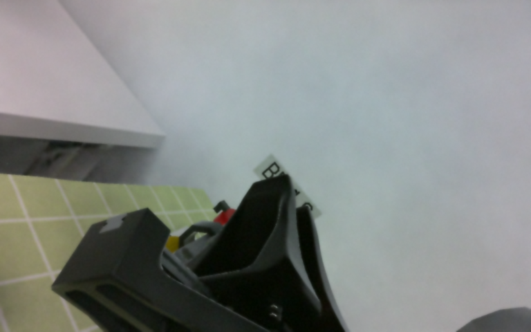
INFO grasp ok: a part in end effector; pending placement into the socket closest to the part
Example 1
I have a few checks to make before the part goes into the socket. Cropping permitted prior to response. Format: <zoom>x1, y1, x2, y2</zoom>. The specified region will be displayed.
<zoom>140, 180, 240, 280</zoom>
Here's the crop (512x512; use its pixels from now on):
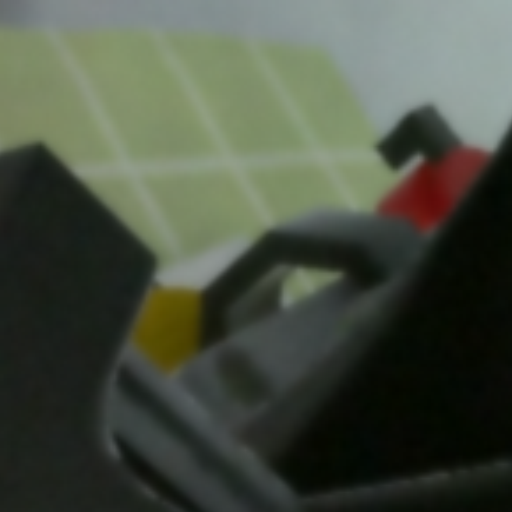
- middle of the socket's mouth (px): (244, 378)
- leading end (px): (337, 333)
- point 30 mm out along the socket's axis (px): (449, 197)
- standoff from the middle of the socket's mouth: 10.0 mm
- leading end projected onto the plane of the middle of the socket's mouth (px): (272, 390)

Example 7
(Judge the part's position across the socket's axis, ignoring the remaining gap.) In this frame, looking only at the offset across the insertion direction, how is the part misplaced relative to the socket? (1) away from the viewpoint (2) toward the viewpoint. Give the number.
1

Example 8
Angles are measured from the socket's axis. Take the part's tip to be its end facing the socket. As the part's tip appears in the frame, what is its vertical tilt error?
Tip tilted up

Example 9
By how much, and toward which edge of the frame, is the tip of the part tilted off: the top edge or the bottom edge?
15° toward the top edge
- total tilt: 15 degrees
